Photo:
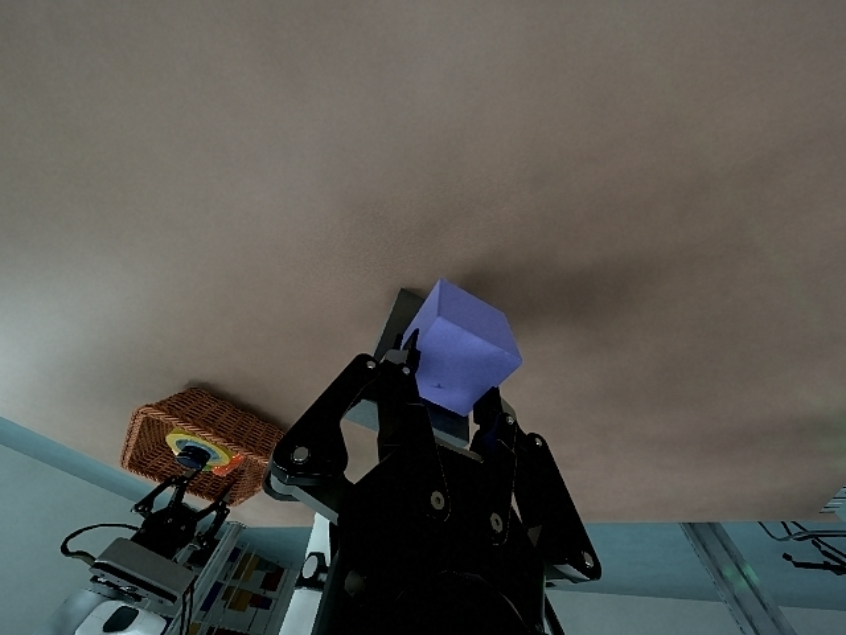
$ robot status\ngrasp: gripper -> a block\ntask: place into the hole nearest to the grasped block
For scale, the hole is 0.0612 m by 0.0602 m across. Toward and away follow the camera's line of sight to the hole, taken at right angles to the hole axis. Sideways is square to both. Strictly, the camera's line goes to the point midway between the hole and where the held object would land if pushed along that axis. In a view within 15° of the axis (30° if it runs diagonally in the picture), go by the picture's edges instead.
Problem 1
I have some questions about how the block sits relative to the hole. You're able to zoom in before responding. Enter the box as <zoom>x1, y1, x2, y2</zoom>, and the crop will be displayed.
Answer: <zoom>340, 270, 540, 470</zoom>
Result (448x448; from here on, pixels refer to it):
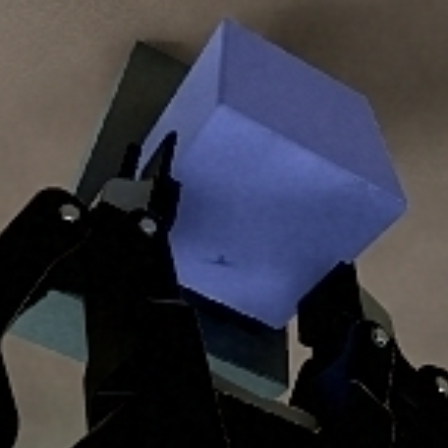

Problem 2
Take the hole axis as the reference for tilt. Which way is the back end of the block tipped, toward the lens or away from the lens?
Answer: Away from the lens

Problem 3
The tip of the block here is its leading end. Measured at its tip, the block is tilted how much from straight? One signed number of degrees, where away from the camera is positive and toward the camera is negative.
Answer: -4°

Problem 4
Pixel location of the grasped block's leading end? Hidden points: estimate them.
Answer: (204, 229)

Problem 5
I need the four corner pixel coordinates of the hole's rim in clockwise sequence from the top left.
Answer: (129, 141), (261, 205), (260, 337), (89, 263)

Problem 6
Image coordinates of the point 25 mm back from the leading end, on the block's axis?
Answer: (241, 182)

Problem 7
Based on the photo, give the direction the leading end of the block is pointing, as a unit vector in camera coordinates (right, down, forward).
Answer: [-0.49, 0.73, 0.48]

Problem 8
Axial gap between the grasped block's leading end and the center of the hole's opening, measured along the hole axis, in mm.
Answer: 4.1 mm

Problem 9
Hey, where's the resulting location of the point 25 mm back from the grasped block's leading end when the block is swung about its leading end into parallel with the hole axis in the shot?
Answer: (240, 185)

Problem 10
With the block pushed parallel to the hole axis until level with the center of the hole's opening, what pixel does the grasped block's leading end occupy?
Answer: (198, 235)
